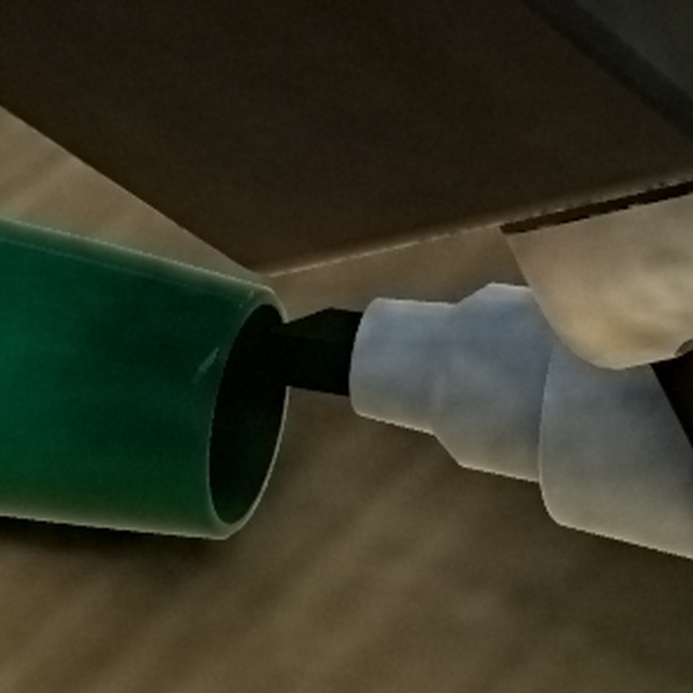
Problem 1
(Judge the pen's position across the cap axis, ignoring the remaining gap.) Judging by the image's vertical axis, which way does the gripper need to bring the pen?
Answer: Down

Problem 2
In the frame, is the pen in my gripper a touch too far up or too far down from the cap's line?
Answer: up

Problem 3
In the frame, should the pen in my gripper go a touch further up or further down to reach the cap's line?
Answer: down

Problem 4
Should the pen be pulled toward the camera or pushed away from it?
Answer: pulled

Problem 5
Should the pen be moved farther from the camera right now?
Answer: No

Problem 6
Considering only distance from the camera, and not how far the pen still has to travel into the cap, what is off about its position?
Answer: It is too far from the camera
